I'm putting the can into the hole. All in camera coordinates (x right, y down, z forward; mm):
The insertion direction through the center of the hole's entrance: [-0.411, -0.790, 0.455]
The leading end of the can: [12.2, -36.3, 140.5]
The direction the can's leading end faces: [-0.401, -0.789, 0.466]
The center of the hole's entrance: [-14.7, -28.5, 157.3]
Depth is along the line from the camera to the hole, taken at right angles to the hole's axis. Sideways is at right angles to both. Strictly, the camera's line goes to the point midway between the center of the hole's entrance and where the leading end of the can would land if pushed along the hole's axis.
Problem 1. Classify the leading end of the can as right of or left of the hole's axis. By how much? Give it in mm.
28.7 mm right
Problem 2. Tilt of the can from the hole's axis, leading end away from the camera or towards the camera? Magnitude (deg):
1° away
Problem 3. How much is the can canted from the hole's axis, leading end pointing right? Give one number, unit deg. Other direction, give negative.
0
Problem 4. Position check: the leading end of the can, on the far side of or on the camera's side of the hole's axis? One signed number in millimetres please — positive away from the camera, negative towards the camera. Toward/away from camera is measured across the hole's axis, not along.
-9.2
